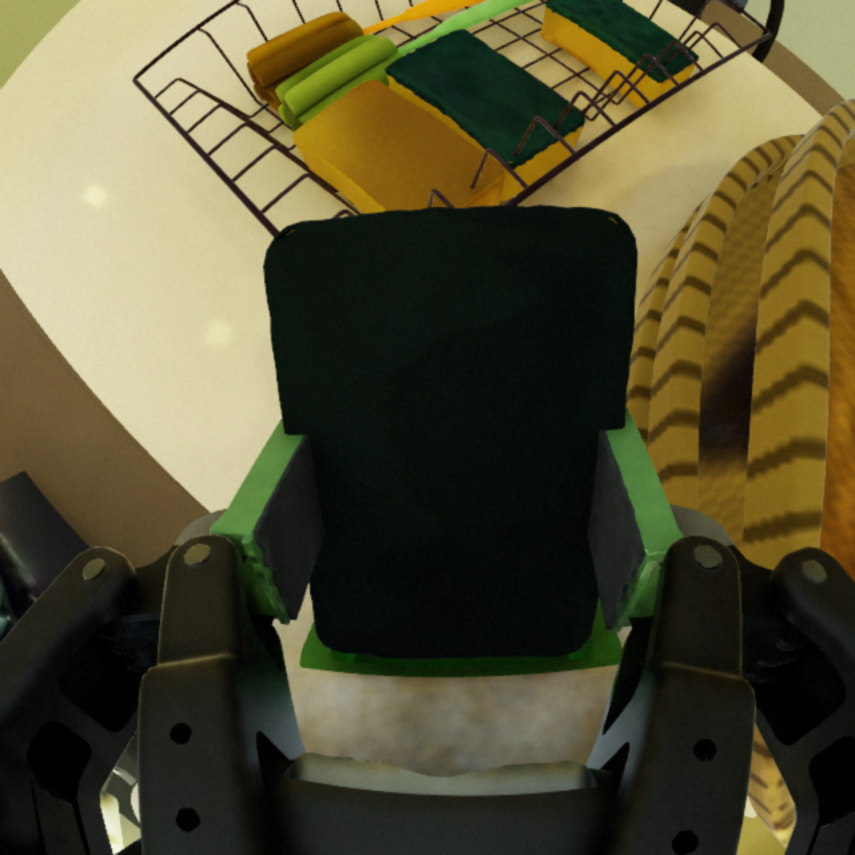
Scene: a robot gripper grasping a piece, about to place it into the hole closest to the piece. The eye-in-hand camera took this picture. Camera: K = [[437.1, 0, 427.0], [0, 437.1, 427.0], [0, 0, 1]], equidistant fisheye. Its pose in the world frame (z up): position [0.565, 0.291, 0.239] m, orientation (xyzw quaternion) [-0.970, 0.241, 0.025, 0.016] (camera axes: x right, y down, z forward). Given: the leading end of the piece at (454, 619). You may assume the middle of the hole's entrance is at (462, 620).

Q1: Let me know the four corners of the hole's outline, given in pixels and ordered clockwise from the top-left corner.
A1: (352, 582), (569, 578), (599, 656), (325, 661)
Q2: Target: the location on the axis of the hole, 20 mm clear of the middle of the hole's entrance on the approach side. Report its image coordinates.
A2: (462, 567)
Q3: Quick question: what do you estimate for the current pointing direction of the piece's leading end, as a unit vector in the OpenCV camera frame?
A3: [0.03, 0.95, 0.30]
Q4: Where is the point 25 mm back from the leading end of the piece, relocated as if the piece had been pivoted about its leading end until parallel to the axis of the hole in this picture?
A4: (453, 549)
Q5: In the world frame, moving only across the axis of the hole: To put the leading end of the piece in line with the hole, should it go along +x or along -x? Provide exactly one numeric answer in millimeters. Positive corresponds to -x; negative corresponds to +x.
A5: -2.5
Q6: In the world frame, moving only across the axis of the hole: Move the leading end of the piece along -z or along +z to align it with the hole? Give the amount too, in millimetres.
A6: 2.8 mm -z
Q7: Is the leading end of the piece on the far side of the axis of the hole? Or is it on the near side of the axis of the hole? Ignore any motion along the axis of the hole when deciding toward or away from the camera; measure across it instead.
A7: Near side
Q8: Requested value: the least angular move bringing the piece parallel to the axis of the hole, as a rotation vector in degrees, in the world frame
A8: [-2, 1, 0]
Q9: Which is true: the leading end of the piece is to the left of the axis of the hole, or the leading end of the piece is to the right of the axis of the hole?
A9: Left
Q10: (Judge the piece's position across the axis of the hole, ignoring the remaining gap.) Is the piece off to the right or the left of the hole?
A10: It's off to the left.
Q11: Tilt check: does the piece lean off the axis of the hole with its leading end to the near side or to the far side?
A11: Far side
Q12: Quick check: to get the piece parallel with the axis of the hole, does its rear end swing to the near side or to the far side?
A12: Far side
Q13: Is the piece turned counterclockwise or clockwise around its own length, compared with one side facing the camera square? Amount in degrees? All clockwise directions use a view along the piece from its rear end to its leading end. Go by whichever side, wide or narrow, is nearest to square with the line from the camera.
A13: 1° clockwise
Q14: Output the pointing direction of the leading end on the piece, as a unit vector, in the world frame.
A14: [-0.43, -0.85, -0.32]
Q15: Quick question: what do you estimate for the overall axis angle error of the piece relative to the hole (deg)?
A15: 2
